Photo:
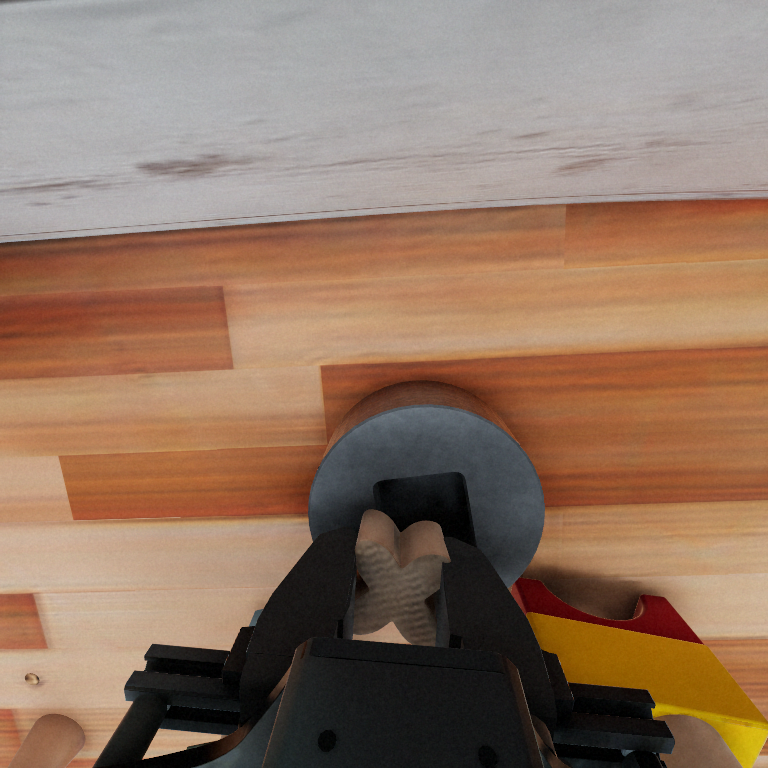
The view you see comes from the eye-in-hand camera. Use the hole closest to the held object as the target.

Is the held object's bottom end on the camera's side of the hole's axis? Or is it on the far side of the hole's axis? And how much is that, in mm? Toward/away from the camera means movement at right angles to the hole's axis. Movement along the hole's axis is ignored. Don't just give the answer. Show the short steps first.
Leading end at [397, 555], hole at [425, 518]
Gap along the axis ≈ 3.2 mm
Pushed straight in, it lands at [397, 549]
Its miss has a component of 29.8 px away from the camera
Scale that way ≈ 2.87 px/mm
Offset = 29.8 / 2.87 = 10.4 mm
So: Far side, 10.4 mm
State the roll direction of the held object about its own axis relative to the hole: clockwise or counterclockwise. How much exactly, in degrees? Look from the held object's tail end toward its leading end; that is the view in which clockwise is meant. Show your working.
Across its leading end, its midline runs from [356, 548] to [437, 562]
Matched to the hole, that would run from [356, 561] to [437, 549]
So it's rolled about 19° clockwise
So: Clockwise, 19°
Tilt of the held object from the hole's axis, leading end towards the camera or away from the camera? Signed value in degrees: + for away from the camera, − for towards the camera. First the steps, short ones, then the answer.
If it were straight, the held object would be seen about 34° from end-on
It's seen about 23° from end-on
Its tail end leans 34 - 23 = 11° towards the camera, so its leading end points away from the camera
So: 11
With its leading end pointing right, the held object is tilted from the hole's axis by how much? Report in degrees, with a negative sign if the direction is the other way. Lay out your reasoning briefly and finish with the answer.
Leading end at [397, 555]
20 mm back along its center line: [397, 586]
If it were straight, that would be at [396, 601]
The difference has a component of 1.5 px right
At about 3.78 px/mm, that's 1.5 / 3.78 = 0.4 mm
Its tail end leans asin(0.4 / 20) = 1° that way, so its leading end points left
So: -1
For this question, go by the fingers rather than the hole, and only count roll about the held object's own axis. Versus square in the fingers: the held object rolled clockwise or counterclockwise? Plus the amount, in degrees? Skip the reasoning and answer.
Clockwise, 5°
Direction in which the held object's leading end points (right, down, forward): [0.03, -0.03, 1.00]
